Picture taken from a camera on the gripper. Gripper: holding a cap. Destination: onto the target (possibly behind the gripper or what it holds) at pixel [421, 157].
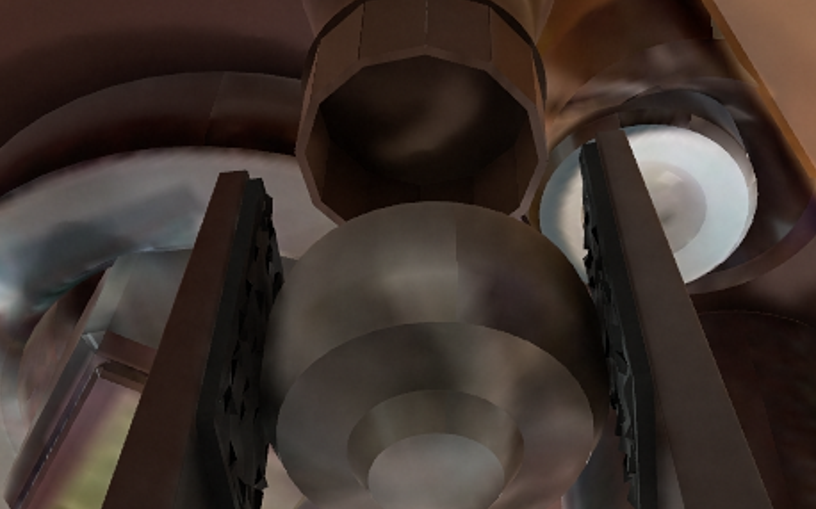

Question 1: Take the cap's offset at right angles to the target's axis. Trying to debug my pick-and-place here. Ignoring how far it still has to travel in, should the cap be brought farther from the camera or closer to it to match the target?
Closer

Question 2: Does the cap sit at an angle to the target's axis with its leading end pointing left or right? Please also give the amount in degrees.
left, 1.4°

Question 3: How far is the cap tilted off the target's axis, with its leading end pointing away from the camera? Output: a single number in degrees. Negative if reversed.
-1.3

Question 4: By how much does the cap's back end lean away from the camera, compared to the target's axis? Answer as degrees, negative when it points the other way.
1.3

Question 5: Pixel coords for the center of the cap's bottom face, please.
(433,325)

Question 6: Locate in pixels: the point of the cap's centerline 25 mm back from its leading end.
(436,472)

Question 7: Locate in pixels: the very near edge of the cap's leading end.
(436,198)

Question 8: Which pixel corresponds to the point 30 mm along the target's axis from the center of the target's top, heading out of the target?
(417,288)

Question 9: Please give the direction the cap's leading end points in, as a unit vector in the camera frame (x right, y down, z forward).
[-0.02, -0.60, 0.80]

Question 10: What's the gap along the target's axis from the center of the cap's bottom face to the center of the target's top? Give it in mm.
30.1 mm

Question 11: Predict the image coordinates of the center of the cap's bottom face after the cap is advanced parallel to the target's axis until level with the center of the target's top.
(435,192)

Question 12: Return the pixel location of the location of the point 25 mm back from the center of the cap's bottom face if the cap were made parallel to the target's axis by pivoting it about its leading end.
(430,469)

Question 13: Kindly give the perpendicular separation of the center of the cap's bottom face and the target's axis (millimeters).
6.5 mm
